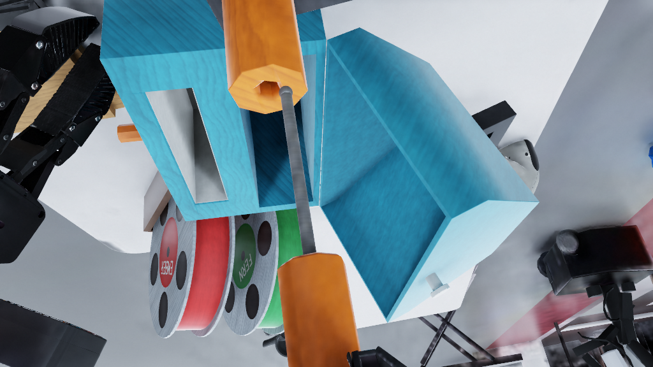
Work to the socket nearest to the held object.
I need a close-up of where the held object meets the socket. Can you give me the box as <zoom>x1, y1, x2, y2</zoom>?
<zoom>140, 0, 440, 300</zoom>
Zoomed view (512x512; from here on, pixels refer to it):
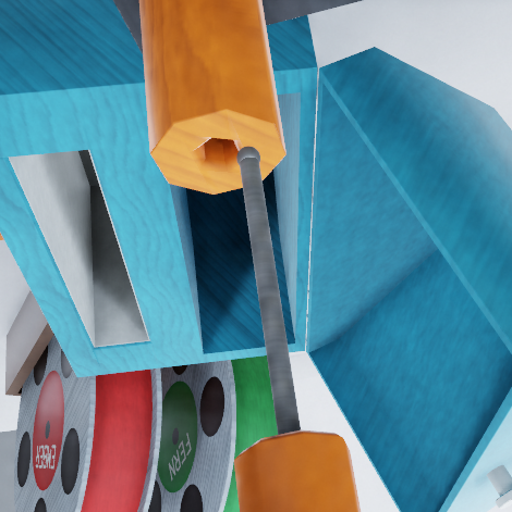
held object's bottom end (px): (247, 148)
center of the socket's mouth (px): (219, 155)
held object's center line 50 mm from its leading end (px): (294, 463)
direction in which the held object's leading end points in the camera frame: [-0.15, -0.88, 0.45]
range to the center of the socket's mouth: 15.7 cm
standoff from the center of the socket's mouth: 11.9 mm
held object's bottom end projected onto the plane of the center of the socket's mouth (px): (239, 88)
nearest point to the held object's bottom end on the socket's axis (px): (226, 212)
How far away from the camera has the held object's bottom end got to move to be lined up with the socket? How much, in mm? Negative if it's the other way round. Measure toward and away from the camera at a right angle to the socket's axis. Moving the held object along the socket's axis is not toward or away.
16.3
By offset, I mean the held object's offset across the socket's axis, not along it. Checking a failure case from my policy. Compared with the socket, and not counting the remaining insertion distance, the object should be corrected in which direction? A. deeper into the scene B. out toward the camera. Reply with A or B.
A
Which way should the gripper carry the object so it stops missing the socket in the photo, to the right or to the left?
It should carry it to the left.
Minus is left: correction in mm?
-4.5 mm
